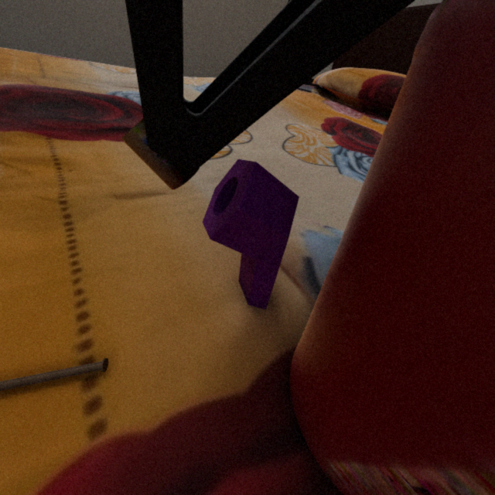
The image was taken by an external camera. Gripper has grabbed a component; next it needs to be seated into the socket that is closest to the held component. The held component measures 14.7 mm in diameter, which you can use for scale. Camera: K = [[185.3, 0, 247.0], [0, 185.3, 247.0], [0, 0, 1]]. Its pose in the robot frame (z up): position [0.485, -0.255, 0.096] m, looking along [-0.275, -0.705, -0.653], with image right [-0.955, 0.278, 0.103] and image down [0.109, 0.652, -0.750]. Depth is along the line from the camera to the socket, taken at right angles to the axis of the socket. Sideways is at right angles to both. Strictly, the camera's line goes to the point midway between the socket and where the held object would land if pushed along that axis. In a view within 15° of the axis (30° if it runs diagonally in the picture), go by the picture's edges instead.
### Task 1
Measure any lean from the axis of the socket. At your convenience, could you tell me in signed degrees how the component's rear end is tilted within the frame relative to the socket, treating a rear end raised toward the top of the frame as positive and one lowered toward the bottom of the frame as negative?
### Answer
+19.5°
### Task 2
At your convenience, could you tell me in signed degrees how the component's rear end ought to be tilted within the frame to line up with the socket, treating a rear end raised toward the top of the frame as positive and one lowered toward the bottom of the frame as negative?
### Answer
-19.5°
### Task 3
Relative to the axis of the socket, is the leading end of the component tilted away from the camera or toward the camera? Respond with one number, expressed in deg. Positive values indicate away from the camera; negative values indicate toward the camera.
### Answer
7.5
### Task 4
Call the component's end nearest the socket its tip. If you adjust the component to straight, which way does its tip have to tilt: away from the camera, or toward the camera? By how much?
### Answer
Toward the camera, 7.5 degrees
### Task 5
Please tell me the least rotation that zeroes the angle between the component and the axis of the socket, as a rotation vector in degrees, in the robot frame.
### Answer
[2, 21, 0]
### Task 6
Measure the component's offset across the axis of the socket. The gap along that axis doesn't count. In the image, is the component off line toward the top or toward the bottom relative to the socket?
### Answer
Toward the bottom
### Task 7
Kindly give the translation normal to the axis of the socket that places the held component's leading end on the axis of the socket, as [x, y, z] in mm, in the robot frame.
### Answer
[-0.9, 2.9, 1.9]
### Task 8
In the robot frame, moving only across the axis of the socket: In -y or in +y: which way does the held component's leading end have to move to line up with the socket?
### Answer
+y
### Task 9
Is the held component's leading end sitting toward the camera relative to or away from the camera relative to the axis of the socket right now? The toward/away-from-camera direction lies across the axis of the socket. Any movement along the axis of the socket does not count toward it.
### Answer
away
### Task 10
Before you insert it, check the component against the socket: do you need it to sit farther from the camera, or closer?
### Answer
Closer
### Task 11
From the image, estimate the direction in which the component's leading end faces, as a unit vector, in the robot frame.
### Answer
[-0.60, 0.06, -0.80]
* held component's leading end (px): (185, 176)
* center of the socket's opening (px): (224, 196)
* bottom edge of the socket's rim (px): (214, 215)
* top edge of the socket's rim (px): (235, 176)
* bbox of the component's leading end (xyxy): [170, 163, 200, 189]
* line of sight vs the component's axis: 76.7°
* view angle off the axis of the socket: 71.6°
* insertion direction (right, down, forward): [0.77, 0.36, 0.52]
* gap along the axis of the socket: 16 mm
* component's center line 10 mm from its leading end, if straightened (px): (158, 160)
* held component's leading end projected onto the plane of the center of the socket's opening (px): (221, 197)
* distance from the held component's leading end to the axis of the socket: 4 mm
